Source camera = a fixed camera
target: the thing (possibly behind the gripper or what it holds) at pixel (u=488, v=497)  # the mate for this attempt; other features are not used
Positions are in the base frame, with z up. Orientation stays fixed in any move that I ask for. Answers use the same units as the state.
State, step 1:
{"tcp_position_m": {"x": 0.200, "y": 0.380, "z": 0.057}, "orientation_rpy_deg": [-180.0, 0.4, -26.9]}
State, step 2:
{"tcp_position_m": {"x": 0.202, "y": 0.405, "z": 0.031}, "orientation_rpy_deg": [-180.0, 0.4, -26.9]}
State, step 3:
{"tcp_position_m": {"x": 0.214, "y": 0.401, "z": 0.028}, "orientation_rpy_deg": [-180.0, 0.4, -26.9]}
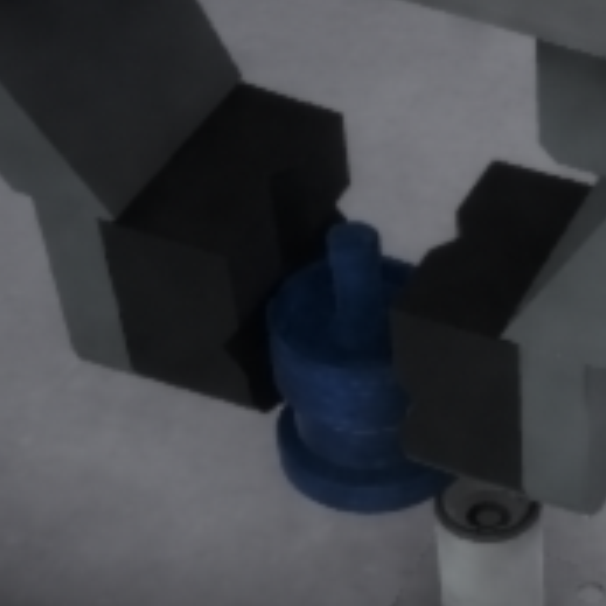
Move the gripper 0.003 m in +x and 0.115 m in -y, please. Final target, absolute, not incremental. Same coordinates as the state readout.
{"x": 0.217, "y": 0.286, "z": 0.028}
